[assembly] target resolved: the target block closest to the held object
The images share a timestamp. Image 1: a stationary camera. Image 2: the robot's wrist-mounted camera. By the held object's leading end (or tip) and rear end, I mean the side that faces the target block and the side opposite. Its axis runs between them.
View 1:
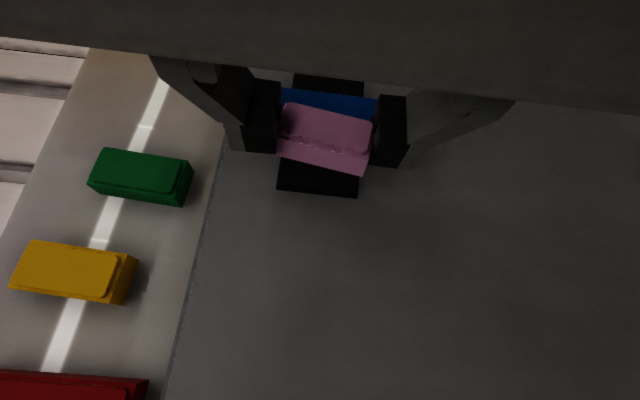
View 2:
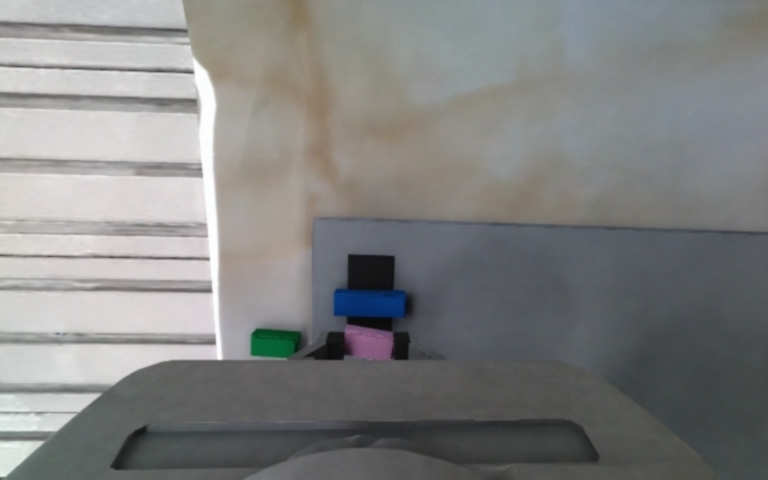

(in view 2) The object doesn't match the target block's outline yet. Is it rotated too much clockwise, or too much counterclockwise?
It's rotated too much clockwise.
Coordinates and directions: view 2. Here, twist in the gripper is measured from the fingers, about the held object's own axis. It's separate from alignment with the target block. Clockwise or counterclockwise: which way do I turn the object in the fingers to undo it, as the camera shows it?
counterclockwise
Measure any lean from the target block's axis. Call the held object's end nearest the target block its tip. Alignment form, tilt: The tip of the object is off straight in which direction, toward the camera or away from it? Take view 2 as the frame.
The tip is off straight by 7.5° away from the camera.
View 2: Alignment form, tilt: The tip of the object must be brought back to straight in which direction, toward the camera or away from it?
The tip must be brought back 7.5° toward the camera.
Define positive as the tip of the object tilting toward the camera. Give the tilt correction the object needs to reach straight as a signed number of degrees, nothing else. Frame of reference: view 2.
7.5
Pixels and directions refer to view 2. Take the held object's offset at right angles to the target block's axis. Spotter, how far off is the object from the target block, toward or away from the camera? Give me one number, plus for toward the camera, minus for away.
-21 mm
